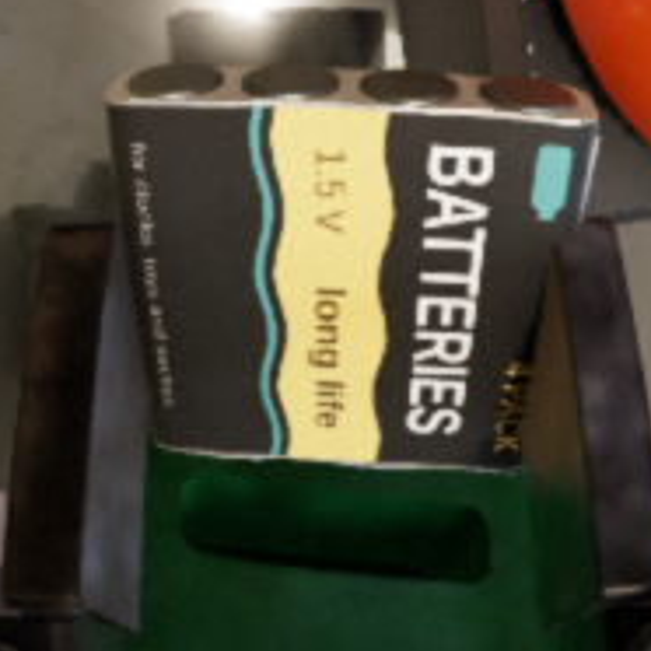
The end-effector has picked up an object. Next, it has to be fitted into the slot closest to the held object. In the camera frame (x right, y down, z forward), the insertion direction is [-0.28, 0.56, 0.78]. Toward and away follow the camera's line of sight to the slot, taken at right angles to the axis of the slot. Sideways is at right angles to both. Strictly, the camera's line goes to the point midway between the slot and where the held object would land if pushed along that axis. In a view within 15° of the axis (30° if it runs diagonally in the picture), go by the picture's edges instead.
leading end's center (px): (341, 436)
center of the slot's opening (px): (342, 530)
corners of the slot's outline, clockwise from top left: (185, 468), (486, 507), (493, 585), (176, 552)
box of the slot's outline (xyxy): [176, 468, 493, 585]
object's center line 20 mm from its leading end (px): (344, 292)
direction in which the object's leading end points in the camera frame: [-0.02, 0.79, 0.61]
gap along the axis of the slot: 25.5 mm
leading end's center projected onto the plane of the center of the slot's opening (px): (294, 525)
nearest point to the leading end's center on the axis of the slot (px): (398, 443)

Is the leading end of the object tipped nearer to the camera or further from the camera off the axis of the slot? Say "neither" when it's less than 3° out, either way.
nearer

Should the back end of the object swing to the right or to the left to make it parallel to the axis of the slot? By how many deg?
19.9° right

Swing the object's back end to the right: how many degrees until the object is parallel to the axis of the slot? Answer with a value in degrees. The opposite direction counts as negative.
19.9

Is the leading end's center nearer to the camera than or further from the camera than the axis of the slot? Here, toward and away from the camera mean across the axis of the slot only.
nearer

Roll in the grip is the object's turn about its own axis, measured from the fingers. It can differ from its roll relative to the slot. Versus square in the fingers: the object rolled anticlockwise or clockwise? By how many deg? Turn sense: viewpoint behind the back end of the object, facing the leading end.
5.4° clockwise

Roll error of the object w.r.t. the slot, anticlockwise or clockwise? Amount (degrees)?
6.3° clockwise
